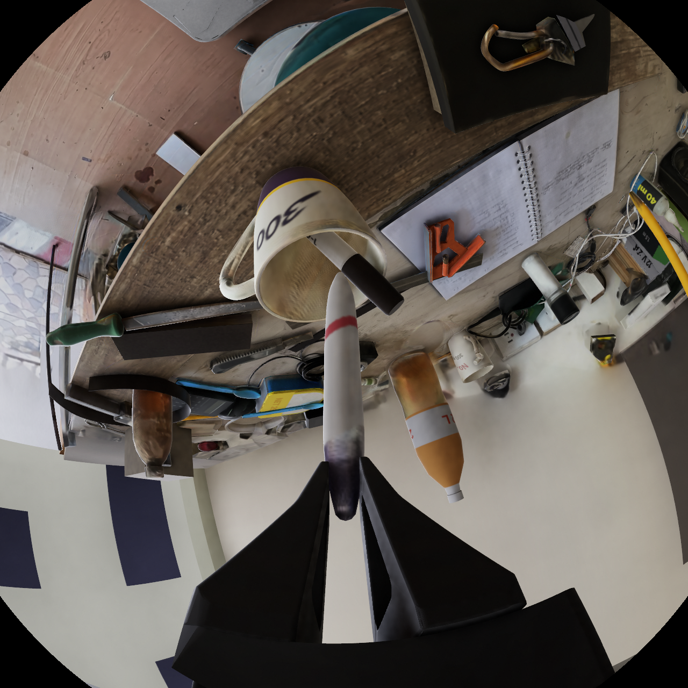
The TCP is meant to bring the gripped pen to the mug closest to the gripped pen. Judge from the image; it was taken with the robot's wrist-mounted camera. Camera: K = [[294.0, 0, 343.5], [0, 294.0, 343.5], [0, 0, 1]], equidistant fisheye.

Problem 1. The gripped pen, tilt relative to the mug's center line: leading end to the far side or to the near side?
far side
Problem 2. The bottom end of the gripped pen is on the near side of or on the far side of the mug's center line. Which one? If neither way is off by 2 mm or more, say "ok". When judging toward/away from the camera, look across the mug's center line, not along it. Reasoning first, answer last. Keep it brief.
Leading end at (340, 272), mug at (322, 281)
Gap along the axis ≈ 1.4 mm
Pushed straight in, it lands at (339, 270)
Its miss has a component of 4.2 px to the near side
Scale that way ≈ 1.04 px/mm
Offset = 4.2 / 1.04 = 4.0 mm
Final answer: near side
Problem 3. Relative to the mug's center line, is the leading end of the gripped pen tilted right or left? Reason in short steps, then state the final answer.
Leading end at (340, 272)
50 mm back along its center line: (341, 337)
If it were straight, that would be at (367, 341)
The difference has a component of 22.8 px left
At about 1.97 px/mm, that's 22.8 / 1.97 = 11.6 mm
Its back end leans asin(11.6 / 50) = 13° that way, so its leading end points right
Final answer: right
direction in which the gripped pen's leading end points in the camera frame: [-0.02, -0.80, 0.60]
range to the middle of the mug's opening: 18.5 cm
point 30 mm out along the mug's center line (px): (335, 319)
